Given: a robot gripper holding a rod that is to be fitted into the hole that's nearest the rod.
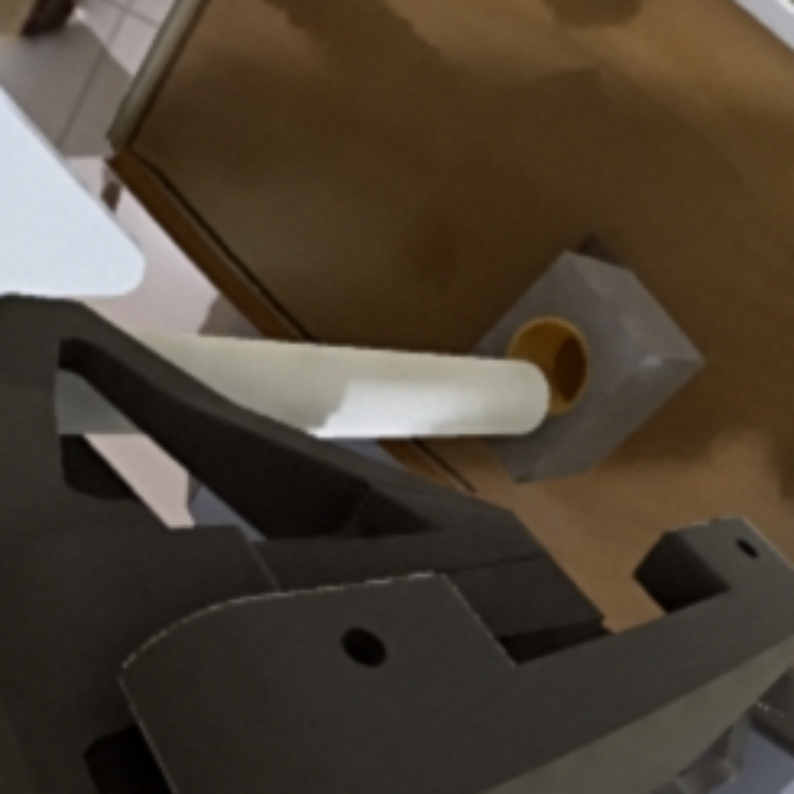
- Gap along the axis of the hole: 4.9 mm
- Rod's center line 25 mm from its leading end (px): [451, 395]
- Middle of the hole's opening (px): [546, 366]

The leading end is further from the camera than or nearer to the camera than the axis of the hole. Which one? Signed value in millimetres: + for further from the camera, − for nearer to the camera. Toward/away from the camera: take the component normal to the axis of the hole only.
+4.3
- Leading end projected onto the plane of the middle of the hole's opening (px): [530, 397]
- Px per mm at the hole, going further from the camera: 3.6
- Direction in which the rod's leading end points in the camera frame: [0.73, 0.09, 0.68]

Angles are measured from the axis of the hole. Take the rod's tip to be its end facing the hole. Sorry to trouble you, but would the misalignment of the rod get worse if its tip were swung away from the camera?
No

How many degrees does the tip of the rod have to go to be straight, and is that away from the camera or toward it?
6°, away from the camera

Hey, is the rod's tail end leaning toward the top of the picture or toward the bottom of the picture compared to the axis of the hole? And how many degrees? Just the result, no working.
0 degrees
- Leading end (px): [519, 397]
